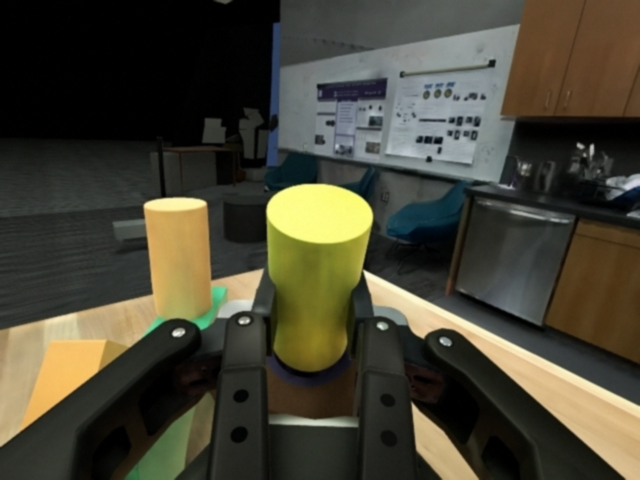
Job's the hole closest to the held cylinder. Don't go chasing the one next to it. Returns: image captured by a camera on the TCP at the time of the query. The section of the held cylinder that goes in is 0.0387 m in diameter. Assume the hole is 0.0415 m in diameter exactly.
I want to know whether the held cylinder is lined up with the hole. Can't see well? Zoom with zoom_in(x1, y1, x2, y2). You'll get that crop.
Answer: zoom_in(220, 170, 480, 430)
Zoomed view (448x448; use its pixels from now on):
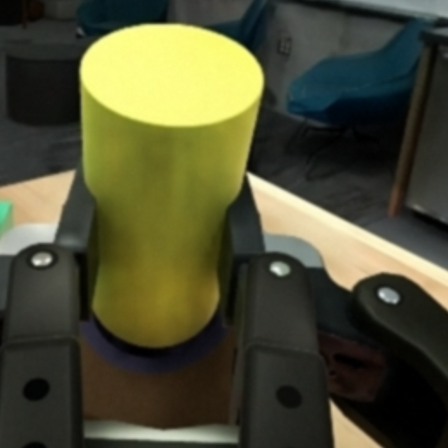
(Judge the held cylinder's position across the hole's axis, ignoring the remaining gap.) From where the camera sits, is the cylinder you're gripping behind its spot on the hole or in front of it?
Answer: In front
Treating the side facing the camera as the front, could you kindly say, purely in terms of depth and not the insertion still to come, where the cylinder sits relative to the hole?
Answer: In front of it
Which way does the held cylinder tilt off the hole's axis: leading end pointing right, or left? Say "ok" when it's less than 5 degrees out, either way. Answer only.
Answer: Left
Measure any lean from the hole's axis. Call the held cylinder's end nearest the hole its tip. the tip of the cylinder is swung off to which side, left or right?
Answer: left
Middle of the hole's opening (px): [156, 291]
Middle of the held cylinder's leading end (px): [155, 285]
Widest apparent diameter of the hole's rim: 136 px
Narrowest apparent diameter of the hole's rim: 120 px
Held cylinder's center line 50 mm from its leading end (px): [166, 159]
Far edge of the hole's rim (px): [148, 237]
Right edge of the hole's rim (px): [224, 279]
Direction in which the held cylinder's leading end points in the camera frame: [-0.07, 0.78, 0.62]
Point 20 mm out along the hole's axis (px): [150, 249]
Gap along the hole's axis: 6.7 mm
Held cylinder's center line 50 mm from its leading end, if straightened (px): [136, 160]
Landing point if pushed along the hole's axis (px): [157, 298]
